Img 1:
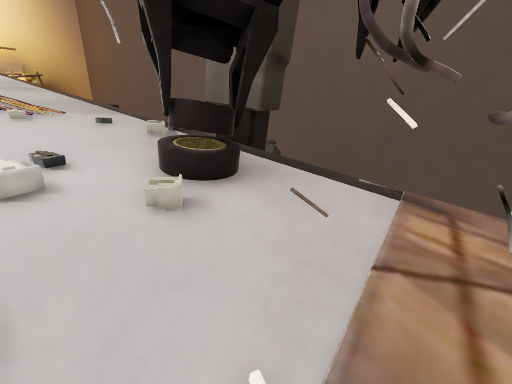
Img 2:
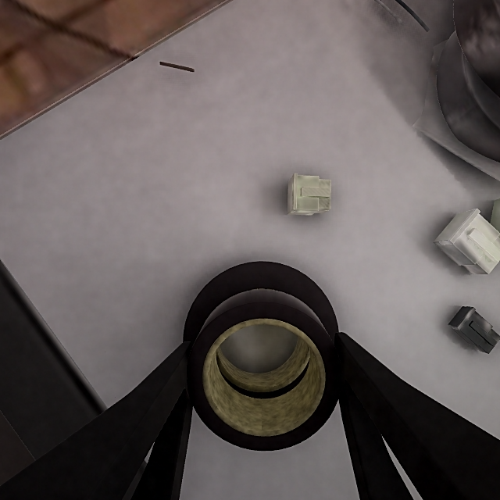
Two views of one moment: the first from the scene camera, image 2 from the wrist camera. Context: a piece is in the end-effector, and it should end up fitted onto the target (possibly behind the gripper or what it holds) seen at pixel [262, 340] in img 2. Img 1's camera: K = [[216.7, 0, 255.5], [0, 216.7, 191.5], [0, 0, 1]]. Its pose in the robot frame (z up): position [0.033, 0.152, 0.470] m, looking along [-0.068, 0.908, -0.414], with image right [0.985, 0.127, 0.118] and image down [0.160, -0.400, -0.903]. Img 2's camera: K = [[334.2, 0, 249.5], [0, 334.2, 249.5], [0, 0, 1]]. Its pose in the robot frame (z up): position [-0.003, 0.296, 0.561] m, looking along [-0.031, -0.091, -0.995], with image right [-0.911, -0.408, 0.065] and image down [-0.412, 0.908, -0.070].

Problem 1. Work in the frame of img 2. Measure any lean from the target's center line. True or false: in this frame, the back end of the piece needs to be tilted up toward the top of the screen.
True

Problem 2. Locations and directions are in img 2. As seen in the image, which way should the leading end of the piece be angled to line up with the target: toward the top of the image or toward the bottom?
bottom

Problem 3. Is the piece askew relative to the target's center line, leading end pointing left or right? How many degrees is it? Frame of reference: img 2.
right, 5°

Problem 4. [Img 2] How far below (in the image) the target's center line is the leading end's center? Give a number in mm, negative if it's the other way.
3
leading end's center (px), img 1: (201, 131)
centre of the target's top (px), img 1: (200, 142)
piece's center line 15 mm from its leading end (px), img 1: (203, 111)
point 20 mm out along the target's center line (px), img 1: (201, 115)
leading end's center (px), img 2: (262, 353)
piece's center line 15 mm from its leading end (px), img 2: (263, 372)
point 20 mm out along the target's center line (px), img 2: (268, 352)
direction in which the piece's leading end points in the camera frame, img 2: [0.03, -0.10, 0.99]
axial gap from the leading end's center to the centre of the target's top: 8 mm
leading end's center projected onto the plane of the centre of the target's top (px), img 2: (260, 348)
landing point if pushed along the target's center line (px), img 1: (201, 141)

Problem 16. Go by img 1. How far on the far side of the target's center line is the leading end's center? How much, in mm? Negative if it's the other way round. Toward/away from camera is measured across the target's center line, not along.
3
